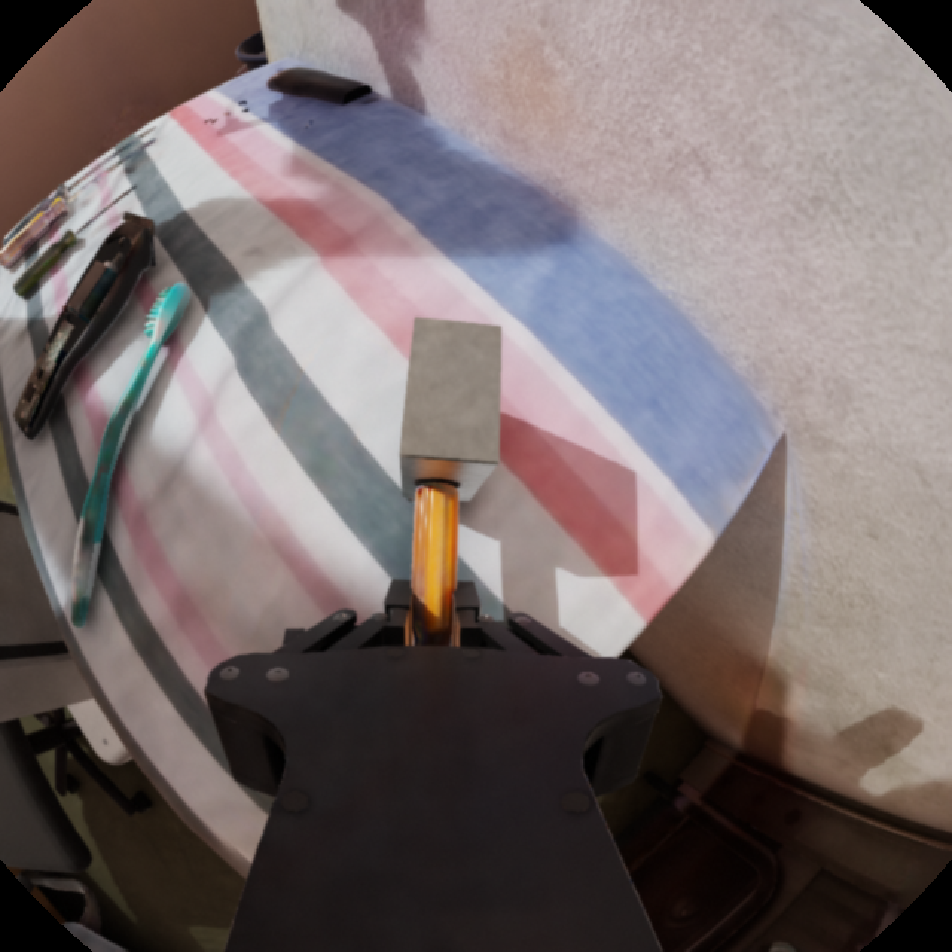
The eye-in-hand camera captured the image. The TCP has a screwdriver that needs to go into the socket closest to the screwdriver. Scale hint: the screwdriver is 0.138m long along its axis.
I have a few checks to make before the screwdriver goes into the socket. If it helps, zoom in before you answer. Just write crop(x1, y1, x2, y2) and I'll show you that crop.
crop(300, 420, 530, 650)
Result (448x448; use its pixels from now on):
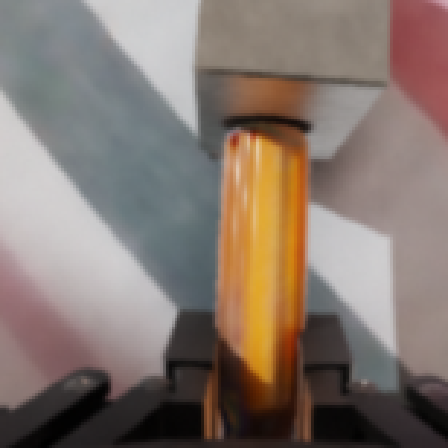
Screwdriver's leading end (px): [267, 127]
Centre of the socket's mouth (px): [267, 125]
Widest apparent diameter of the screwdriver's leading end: 75 px
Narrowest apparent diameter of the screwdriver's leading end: 21 px
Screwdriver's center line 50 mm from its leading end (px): [258, 423]
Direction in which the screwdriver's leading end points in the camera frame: [0.02, -0.95, 0.31]
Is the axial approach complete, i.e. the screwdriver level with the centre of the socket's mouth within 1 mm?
Yes
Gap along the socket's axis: 0.9 mm
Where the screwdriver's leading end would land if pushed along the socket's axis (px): [268, 122]
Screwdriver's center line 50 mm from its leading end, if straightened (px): [253, 421]
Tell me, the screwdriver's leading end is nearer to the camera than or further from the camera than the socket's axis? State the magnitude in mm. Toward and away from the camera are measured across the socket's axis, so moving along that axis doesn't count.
Hard to tell from this view: somewhere between 9.0 mm nearer and 2.0 mm further. I'd look again from closer, or from another side.
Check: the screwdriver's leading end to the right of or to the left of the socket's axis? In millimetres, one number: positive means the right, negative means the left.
+0.1
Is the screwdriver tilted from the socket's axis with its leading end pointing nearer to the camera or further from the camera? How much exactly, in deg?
Further, 4 degrees
